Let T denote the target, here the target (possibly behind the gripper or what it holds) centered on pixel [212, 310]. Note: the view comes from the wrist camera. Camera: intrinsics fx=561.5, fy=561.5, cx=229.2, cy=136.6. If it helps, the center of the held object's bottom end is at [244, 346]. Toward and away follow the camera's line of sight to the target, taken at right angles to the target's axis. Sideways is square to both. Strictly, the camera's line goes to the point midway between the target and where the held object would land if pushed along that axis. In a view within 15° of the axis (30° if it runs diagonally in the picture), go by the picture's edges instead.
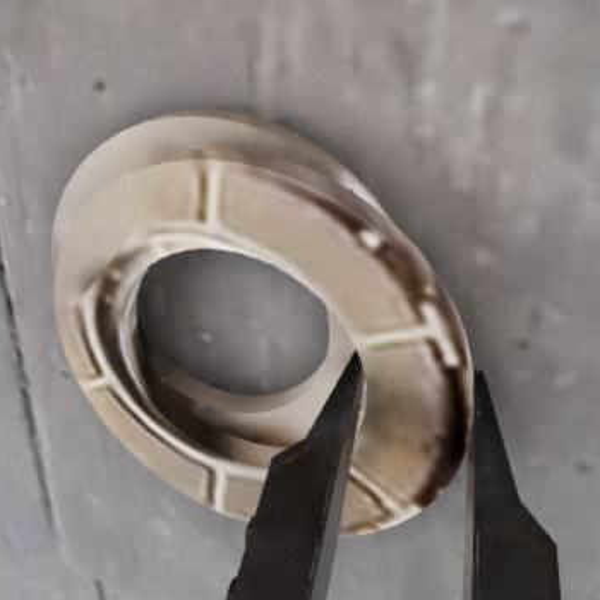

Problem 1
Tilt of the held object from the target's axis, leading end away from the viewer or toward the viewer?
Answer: toward
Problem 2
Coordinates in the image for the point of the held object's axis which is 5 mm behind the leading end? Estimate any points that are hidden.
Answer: [237, 359]
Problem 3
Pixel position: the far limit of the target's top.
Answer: [137, 424]
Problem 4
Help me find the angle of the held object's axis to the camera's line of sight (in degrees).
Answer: 45
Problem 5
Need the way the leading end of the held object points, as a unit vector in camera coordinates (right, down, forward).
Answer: [0.38, -0.32, 0.87]
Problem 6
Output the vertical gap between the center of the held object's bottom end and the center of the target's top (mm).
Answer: 4.9
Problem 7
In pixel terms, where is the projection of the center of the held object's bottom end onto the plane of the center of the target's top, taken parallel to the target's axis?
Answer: [251, 334]
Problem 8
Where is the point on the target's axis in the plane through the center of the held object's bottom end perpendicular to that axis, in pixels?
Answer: [204, 321]
